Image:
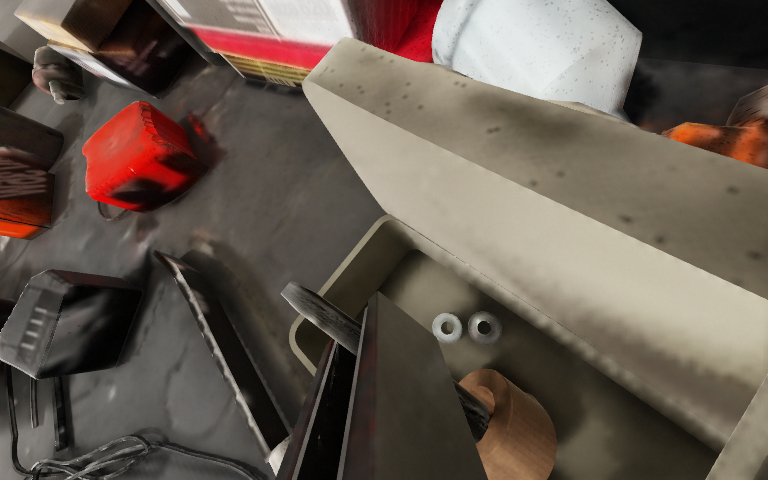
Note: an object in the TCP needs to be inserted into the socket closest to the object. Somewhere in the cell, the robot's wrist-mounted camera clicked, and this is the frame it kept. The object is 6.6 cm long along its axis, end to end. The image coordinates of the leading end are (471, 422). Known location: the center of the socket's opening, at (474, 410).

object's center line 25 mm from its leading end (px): (406, 374)
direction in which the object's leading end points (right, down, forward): [0.77, 0.62, 0.12]
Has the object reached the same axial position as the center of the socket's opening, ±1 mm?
no
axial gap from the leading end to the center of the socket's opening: 8.1 mm
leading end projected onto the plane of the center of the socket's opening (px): (491, 437)
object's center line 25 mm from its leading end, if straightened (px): (406, 375)
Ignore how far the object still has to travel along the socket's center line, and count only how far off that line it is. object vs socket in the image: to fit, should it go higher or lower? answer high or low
high
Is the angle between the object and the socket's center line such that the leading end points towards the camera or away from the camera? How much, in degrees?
0 deg
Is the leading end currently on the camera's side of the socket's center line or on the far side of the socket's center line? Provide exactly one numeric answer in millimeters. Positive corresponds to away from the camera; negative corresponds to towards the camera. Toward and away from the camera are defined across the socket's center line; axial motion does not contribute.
-11.3
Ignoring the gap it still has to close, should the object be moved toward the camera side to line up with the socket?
No
